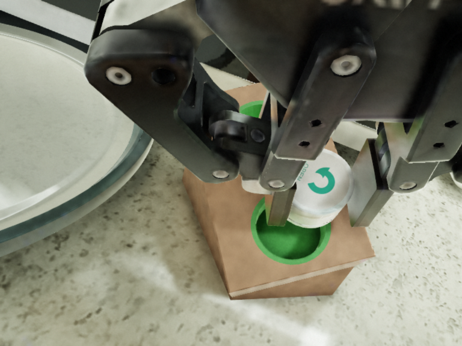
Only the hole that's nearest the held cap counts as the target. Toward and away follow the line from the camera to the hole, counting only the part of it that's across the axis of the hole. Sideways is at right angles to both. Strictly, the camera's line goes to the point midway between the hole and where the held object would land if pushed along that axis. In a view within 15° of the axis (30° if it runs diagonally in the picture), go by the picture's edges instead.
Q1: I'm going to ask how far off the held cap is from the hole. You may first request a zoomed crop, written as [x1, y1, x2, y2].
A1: [210, 140, 390, 320]
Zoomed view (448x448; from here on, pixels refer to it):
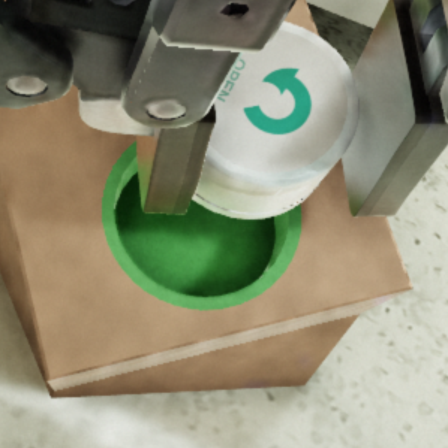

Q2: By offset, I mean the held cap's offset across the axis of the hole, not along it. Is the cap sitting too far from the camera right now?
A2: Yes

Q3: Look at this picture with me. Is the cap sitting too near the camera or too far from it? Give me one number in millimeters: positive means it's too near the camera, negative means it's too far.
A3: -14.4 mm

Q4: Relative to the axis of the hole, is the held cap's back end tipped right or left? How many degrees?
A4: right, 1 degree

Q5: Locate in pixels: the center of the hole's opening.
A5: [201, 211]

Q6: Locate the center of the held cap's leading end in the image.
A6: [244, 139]

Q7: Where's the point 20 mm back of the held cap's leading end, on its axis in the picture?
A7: [264, 103]

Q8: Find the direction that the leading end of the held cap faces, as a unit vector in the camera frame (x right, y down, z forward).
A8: [0.02, 0.36, 0.93]

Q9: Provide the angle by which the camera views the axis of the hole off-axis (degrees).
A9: 14 degrees

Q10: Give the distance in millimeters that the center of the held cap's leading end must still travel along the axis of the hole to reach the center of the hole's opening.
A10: Can't tell exactly from nearly end-on: about 0 to 11 mm. A look from the side would settle it.

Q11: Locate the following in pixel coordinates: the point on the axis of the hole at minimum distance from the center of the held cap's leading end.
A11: [204, 203]

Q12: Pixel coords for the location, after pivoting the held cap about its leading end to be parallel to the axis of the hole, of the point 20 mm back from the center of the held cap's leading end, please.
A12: [261, 104]

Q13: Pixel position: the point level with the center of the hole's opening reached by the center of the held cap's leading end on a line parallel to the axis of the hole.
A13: [239, 149]
